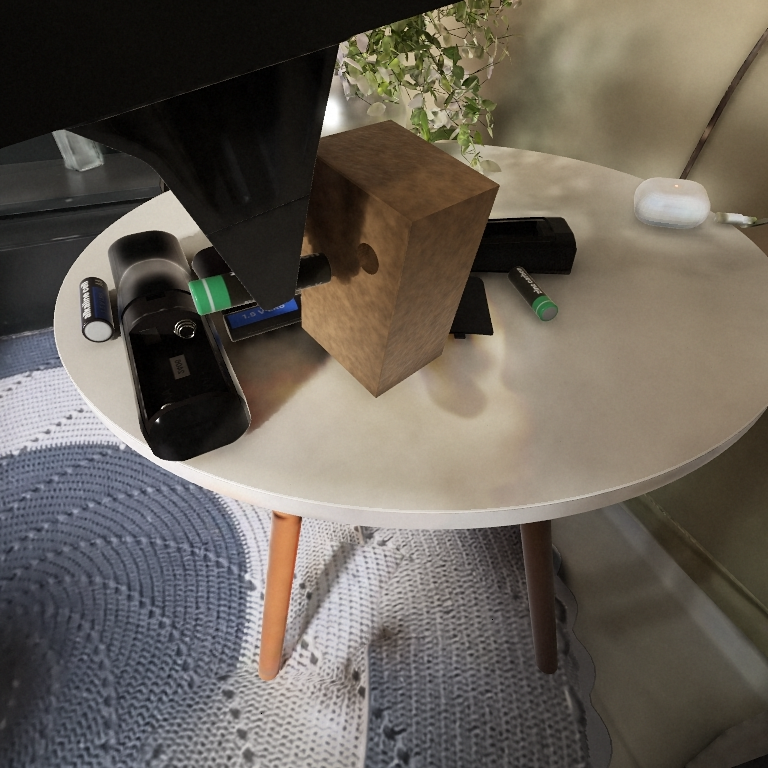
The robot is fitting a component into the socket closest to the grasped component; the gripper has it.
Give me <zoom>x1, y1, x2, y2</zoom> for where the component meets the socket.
<zoom>230, 160, 420, 350</zoom>
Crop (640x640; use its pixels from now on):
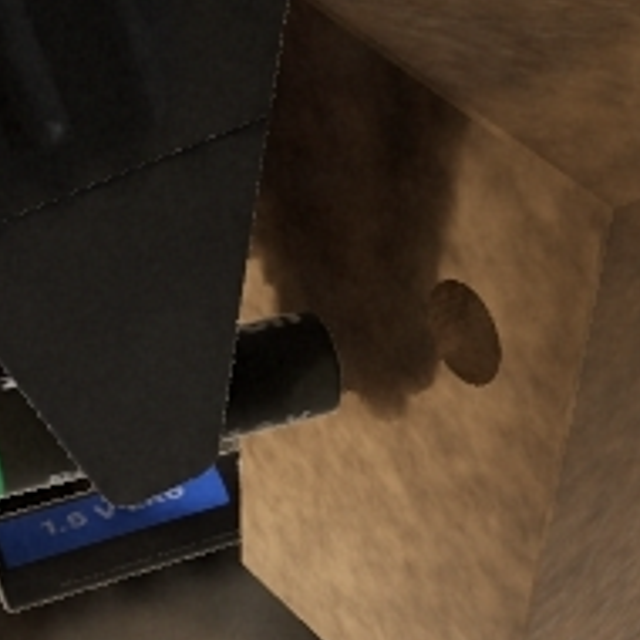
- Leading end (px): x=334, y=358
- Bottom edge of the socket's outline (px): x=485, y=385
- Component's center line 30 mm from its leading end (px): x=35, y=430
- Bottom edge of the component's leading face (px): x=348, y=408
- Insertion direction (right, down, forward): [0.73, -0.47, 0.50]
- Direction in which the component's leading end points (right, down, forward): [0.88, -0.32, 0.36]
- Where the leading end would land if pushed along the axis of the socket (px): x=432, y=315
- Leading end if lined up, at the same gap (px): x=364, y=378
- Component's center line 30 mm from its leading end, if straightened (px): x=71, y=472
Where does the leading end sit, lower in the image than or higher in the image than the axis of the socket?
Higher
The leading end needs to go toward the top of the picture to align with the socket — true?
No
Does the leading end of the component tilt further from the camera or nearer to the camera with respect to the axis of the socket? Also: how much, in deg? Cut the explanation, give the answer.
Nearer, 12°
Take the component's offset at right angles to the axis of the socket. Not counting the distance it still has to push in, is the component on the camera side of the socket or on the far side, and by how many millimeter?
On the far side, 3.8 mm.
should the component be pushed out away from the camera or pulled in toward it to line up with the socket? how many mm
pulled in toward the camera, 3.8 mm
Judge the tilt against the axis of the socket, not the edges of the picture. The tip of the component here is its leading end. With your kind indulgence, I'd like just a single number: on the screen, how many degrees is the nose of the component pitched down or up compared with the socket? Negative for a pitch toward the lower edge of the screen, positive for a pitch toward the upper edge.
-9°
